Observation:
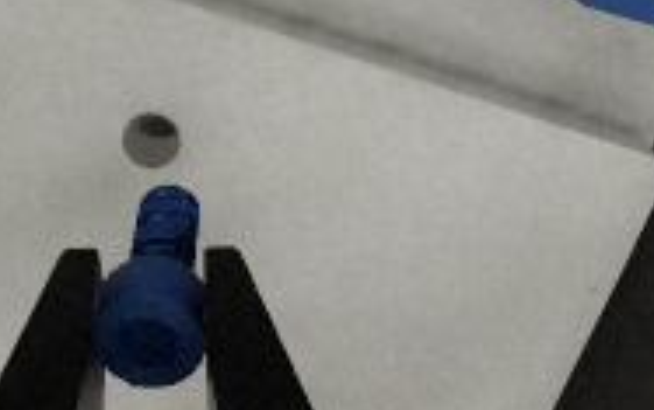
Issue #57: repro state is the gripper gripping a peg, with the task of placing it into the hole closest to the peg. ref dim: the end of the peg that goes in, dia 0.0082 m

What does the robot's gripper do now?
Tilt the peg's back end 7° closer to the camera, pivoting on its leading end. Move the peg 4.7 mm left. Then slide it straight in.
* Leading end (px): x=169, y=208
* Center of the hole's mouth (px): x=151, y=141
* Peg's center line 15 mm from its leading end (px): x=160, y=271
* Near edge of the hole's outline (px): x=157, y=114
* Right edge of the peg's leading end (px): x=199, y=214
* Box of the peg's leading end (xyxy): [139, 181, 200, 234]
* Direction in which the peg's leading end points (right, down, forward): [0.10, -0.39, 0.92]
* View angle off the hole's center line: 20°
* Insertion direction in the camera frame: [0.10, -0.27, 0.96]
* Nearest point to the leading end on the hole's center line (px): x=135, y=201
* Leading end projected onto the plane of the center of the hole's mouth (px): x=181, y=147
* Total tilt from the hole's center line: 7°
